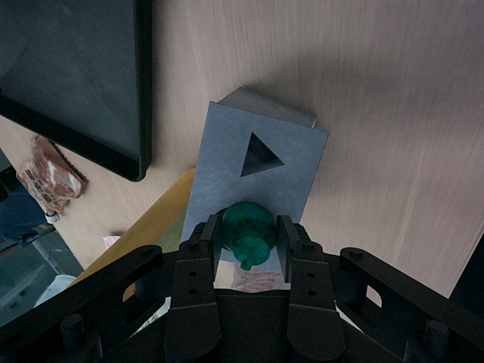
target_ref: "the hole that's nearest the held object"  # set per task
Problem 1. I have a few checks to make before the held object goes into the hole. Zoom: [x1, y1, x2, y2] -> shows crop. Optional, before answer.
[180, 140, 320, 280]
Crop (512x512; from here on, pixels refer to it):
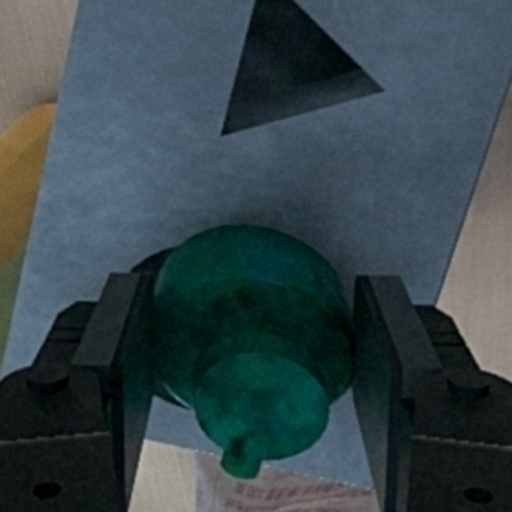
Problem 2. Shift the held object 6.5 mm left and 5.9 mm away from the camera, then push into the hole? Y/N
Yes. It's already straight, so go ahead.
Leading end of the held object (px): (252, 301)
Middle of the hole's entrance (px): (217, 330)
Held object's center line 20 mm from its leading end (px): (256, 354)
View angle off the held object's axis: 25°
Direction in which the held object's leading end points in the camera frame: [-0.01, -0.28, 0.96]
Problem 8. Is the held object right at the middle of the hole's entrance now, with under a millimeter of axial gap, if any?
Yes
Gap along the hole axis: 0.3 mm
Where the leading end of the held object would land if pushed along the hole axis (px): (252, 300)
